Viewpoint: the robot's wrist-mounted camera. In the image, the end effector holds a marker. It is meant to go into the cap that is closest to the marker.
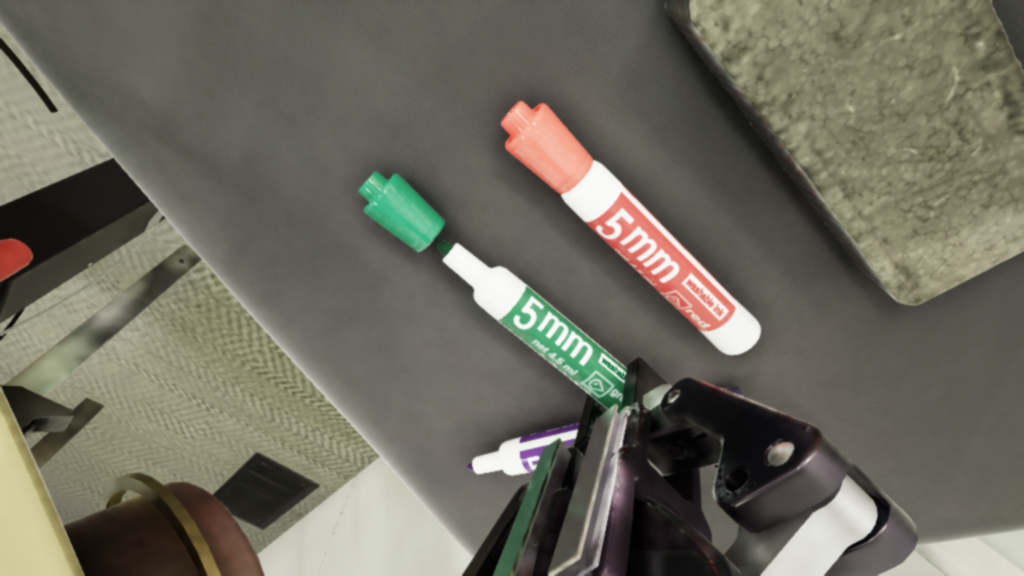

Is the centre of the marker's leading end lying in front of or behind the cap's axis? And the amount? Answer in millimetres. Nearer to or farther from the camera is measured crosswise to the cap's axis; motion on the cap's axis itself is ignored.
Hard to tell from this view: somewhere between 7.0 mm in front and 3.0 mm behind. A closer look or another angle would help.
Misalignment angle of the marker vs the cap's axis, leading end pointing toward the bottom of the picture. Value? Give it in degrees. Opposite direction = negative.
+1
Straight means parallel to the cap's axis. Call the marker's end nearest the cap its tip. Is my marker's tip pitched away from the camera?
Yes.
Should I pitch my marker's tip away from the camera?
No.
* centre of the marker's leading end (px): (438, 242)
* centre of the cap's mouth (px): (431, 236)
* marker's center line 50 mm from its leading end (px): (540, 326)
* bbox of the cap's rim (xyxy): [419, 223, 444, 250]
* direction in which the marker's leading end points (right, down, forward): [-0.76, -0.63, -0.19]
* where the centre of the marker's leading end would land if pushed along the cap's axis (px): (432, 237)
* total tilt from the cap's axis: 9°
